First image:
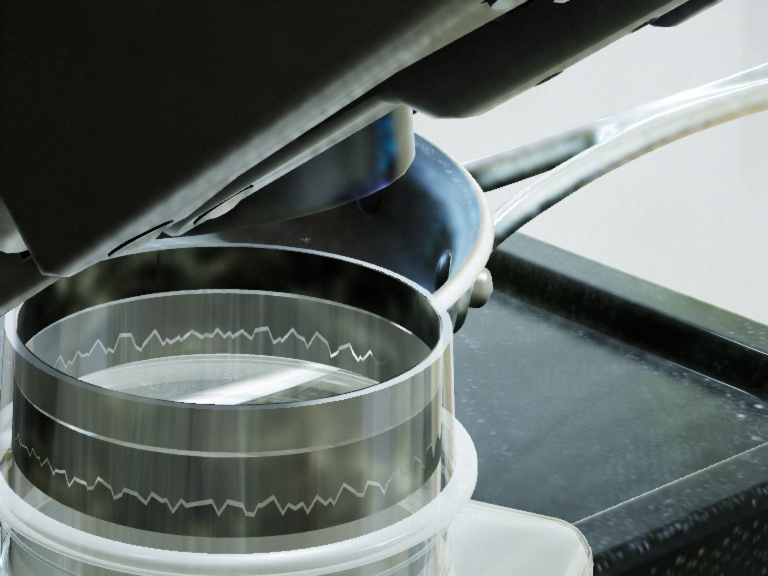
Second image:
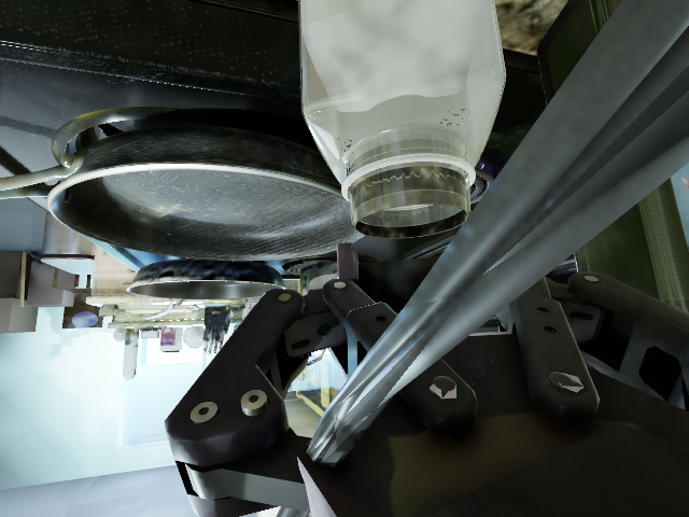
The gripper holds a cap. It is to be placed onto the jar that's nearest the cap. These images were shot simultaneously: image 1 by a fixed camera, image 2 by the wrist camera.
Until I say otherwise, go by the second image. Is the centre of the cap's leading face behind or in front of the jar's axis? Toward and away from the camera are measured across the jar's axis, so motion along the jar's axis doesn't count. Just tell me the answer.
Behind
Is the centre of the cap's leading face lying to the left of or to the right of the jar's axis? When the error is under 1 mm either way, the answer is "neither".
neither
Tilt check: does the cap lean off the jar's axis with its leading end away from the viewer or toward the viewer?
Toward
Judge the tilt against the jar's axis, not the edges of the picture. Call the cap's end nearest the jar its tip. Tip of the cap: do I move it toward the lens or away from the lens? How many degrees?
Away from the lens, 7°
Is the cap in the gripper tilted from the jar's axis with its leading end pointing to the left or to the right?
Right
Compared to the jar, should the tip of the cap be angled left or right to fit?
Left.
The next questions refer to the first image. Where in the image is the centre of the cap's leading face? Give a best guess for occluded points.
[161, 174]
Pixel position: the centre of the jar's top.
[230, 317]
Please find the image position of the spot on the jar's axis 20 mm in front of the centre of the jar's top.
[233, 141]
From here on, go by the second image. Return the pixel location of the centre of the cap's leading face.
[414, 262]
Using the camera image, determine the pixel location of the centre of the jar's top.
[410, 223]
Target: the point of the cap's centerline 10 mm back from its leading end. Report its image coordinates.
[415, 286]
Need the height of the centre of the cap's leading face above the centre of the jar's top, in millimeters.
15
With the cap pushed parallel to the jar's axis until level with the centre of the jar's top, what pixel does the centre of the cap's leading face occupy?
[411, 228]
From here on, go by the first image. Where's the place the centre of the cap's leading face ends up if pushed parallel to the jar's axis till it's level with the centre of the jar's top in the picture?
[160, 306]
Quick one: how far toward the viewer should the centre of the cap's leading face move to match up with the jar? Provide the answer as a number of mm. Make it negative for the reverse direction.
3
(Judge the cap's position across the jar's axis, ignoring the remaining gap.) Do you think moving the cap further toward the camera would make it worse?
No
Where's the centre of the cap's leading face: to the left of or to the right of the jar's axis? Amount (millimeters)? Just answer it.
8 mm left
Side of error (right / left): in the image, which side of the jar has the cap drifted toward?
Left
